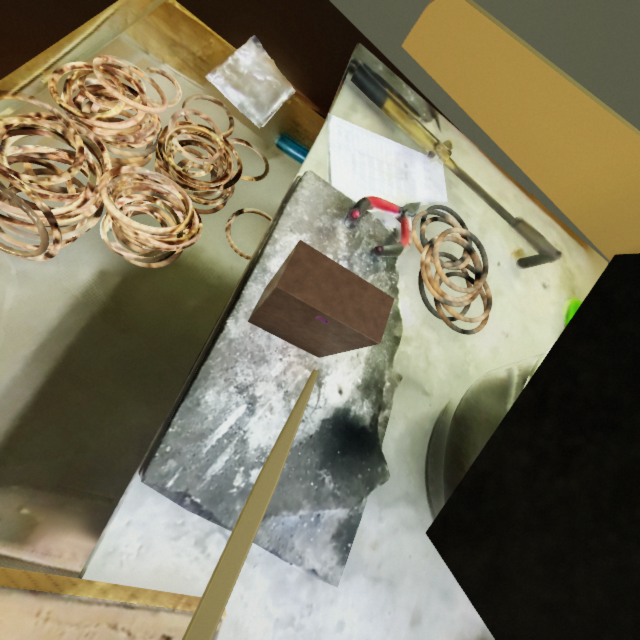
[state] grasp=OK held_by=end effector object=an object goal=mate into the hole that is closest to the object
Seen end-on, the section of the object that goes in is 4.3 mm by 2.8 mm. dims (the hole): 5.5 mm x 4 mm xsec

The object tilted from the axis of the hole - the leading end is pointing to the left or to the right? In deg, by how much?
3 degrees right
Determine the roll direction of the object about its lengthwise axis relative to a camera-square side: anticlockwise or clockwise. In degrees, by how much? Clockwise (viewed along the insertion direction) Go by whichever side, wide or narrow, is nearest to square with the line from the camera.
Hard to tell from this view: somewhere between 44 degrees clockwise and 0 degrees. A closer look or another angle would help.
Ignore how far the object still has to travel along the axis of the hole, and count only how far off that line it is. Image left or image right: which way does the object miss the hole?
Image right
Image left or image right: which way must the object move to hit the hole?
Image left
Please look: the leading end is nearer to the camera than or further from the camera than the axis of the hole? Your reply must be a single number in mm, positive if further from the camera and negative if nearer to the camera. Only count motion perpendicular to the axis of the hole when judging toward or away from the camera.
-4.2
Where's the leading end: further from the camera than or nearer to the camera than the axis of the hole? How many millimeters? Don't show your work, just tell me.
4.2 mm nearer
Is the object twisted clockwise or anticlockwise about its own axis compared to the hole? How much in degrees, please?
Unclear from this view: somewhere between 29 degrees clockwise and 15 degrees anticlockwise. I'd look again from closer, or from another side.
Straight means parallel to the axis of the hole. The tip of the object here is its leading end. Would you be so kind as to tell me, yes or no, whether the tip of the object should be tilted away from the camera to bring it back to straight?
No
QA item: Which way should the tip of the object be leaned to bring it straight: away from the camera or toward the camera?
The tip should be leaned 4° toward the camera.
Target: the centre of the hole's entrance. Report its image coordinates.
[322, 319]
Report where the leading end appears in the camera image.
[316, 370]
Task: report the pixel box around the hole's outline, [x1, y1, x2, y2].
[315, 316, 329, 323]
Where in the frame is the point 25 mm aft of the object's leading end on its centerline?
[289, 431]
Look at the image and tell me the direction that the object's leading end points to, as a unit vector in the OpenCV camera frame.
[0.39, -0.82, 0.42]
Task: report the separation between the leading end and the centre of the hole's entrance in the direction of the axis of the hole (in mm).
23.3
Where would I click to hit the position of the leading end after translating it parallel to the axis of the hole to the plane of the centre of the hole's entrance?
[335, 321]
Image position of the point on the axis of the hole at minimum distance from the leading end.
[303, 367]
